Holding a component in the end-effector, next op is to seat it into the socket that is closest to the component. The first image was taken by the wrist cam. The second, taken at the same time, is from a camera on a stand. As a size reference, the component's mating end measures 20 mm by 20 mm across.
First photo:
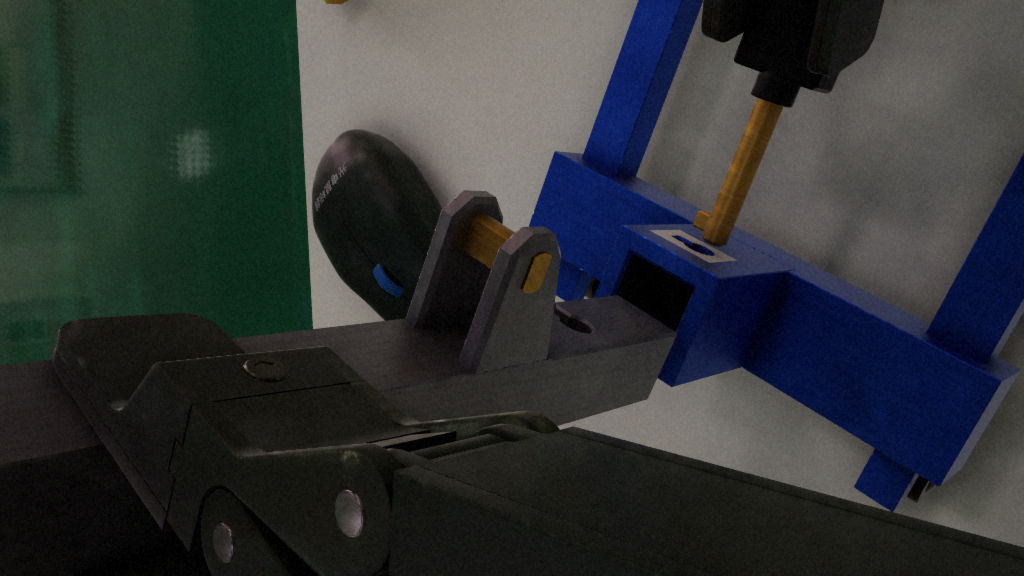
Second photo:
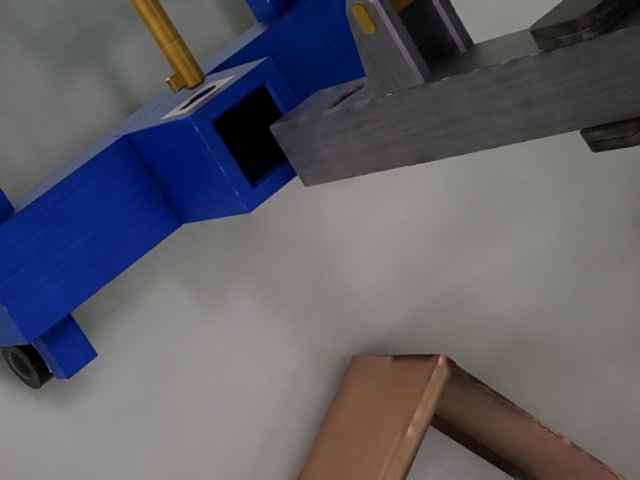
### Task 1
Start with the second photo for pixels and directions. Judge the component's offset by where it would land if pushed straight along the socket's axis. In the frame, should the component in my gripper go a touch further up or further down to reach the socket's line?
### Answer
up
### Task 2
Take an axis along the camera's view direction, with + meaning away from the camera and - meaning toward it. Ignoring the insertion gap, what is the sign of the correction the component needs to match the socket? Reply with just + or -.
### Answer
-
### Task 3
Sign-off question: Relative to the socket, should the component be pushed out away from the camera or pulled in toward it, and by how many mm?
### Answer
In toward the camera, 9 mm
